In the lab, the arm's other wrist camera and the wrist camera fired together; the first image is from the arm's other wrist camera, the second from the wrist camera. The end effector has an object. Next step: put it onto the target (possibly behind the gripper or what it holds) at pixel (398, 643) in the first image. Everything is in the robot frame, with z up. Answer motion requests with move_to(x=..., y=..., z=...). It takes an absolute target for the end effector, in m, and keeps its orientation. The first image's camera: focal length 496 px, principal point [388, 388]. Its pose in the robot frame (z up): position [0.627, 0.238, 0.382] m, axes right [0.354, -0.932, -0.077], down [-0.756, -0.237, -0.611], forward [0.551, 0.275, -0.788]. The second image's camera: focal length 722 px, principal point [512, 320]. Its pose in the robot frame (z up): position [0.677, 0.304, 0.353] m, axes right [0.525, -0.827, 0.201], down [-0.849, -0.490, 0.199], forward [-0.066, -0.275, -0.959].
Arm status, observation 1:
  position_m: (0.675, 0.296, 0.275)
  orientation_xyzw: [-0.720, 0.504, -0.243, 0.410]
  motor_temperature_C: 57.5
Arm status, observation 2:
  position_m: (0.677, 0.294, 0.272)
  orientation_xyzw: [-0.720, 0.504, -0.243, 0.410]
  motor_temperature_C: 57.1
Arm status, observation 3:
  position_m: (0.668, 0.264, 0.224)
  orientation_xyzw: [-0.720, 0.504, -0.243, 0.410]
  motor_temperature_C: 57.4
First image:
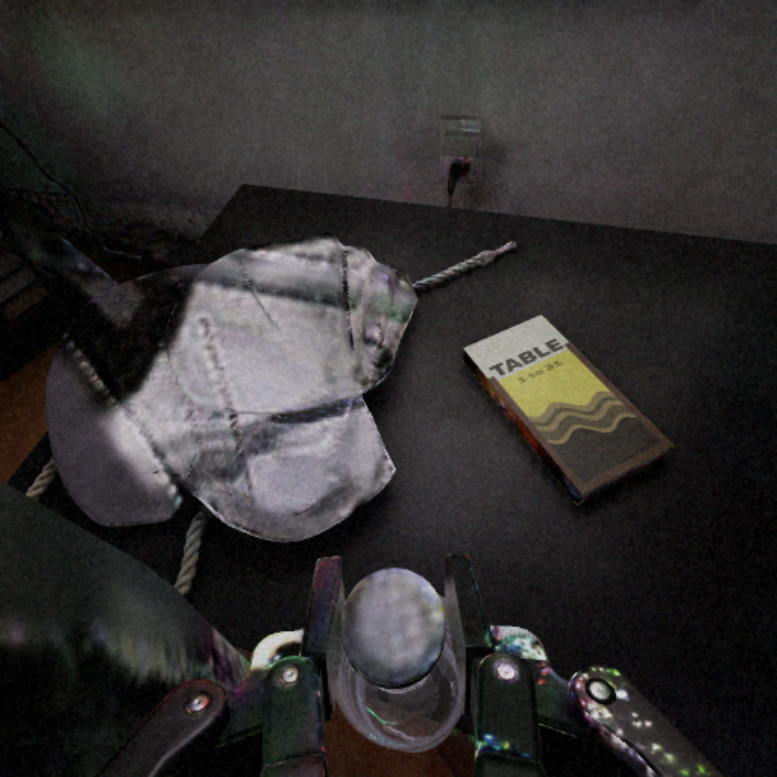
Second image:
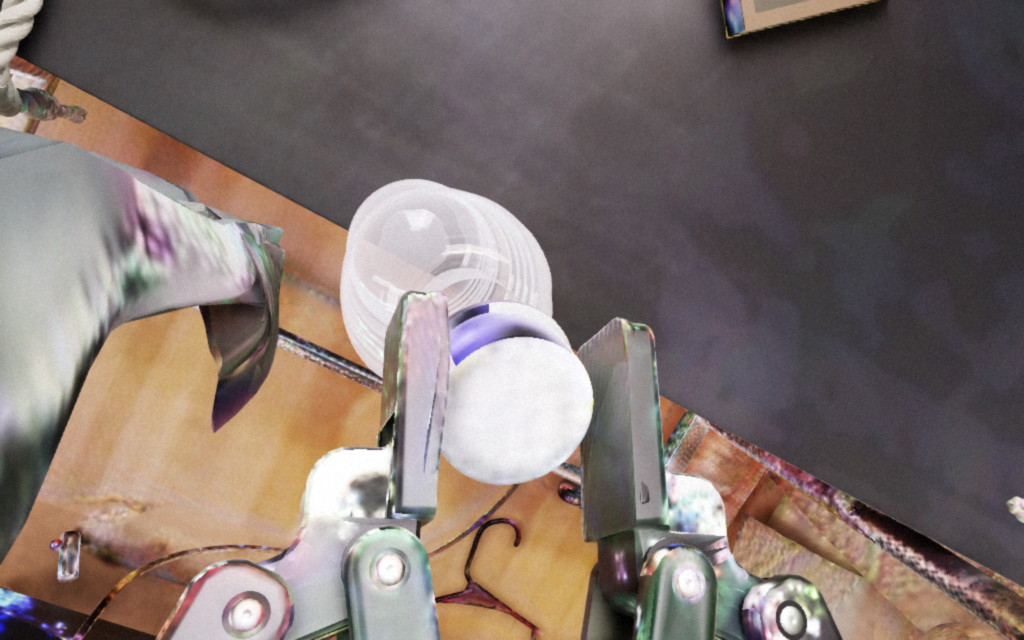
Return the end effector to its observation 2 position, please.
move_to(x=0.677, y=0.294, z=0.272)
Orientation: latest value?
[-0.720, 0.504, -0.243, 0.410]
